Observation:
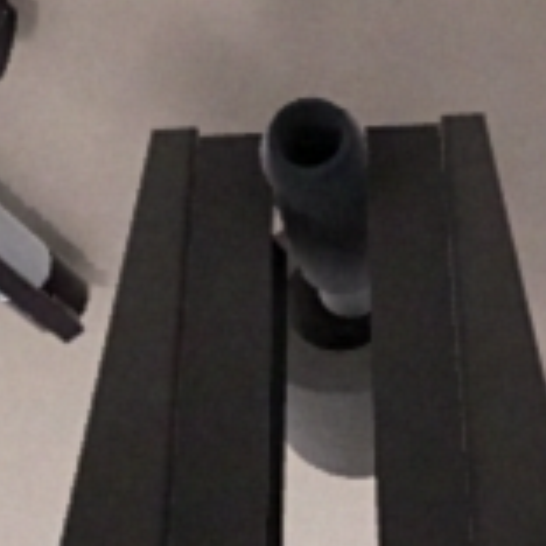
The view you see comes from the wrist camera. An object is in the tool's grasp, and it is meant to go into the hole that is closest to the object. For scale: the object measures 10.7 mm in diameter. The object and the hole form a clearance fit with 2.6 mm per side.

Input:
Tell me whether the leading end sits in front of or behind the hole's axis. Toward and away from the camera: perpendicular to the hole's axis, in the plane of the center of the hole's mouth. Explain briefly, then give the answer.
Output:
Leading end at (352, 285), hole at (342, 296)
Gap along the axis ≈ 22.2 mm
Pushed straight in, it lands at (367, 356)
Its miss has a component of 64.3 px toward the viewer
Scale that way ≈ 6.76 px/mm
Offset = 64.3 / 6.76 = 9.5 mm
=> In front
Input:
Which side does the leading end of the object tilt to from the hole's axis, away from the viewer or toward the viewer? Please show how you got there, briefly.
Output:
If it were straight, the object would be seen about 26° from end-on
It's seen about 17° from end-on
Its tail end leans 26 - 17 = 9° toward the viewer, so its leading end points away from the viewer
=> Away
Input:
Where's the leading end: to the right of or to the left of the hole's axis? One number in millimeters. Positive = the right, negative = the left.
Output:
1.6
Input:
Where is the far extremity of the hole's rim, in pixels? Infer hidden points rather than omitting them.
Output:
(330, 245)
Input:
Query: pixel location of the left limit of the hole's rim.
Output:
(284, 310)
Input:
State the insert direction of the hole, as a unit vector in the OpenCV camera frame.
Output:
[0.03, 0.55, 0.84]
